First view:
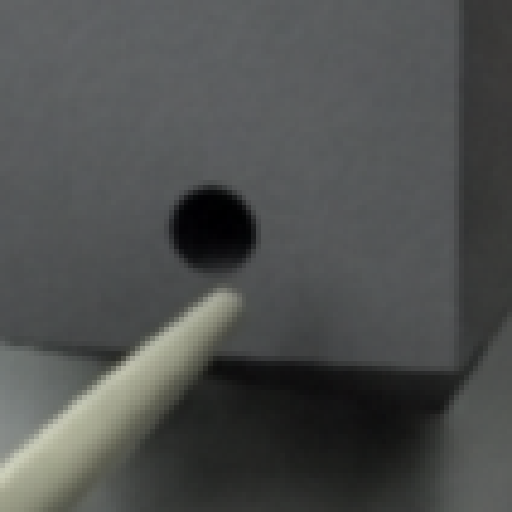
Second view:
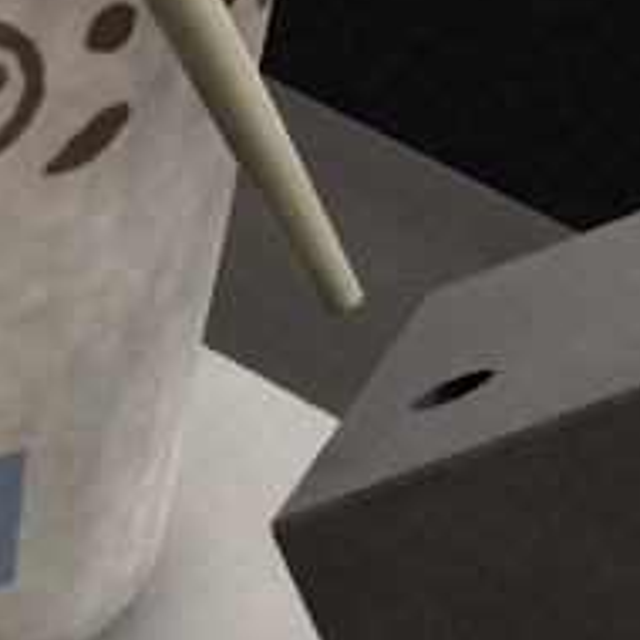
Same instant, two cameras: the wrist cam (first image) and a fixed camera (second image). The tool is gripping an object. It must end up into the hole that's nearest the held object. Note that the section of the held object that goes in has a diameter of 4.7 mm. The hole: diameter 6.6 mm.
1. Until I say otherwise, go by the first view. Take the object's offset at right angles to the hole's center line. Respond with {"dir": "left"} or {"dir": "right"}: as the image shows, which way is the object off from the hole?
{"dir": "right"}
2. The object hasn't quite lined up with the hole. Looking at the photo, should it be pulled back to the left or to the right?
It should be pulled back to the left.
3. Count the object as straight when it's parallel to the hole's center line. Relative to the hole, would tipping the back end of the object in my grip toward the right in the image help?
Yes
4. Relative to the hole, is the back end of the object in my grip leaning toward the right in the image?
No
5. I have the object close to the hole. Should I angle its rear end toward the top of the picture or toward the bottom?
Top
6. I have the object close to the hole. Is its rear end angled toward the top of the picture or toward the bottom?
Bottom
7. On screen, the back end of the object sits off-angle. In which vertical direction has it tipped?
Down
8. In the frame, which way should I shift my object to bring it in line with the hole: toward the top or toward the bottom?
top
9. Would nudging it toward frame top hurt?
No
